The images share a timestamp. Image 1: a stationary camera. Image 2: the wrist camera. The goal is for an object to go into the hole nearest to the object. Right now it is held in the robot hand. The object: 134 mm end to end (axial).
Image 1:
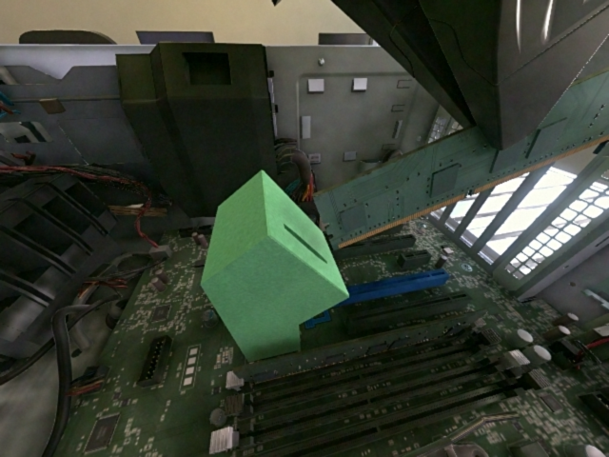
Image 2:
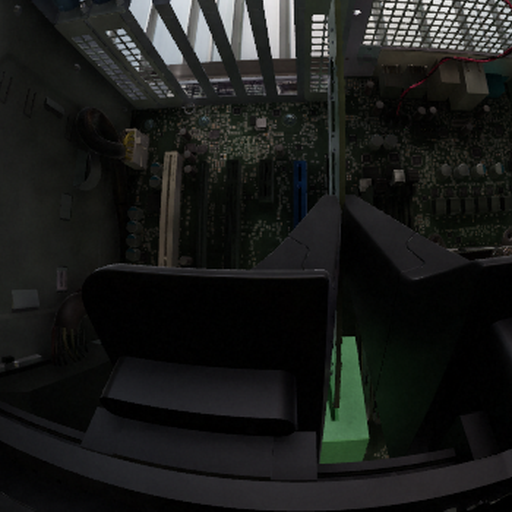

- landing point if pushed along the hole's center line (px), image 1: (302, 241)
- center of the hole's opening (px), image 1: (308, 246)
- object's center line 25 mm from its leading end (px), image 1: (384, 201)
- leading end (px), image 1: (324, 226)
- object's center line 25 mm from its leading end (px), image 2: (335, 328)
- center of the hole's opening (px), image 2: (332, 388)
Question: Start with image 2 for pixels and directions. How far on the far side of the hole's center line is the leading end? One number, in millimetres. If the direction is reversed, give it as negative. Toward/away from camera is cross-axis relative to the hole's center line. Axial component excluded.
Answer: -4.0
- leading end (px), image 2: (333, 382)
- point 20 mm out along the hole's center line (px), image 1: (349, 219)
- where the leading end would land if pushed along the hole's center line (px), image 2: (332, 396)
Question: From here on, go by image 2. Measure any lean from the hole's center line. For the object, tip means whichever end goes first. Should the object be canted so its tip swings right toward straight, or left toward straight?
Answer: Left
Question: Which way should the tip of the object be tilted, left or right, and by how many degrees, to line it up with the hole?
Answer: Left, 2 degrees
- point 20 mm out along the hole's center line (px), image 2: (335, 359)
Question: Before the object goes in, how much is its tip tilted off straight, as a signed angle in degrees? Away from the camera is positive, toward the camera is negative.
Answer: -16°
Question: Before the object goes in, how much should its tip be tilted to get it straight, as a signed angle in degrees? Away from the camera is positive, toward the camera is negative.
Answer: +16°
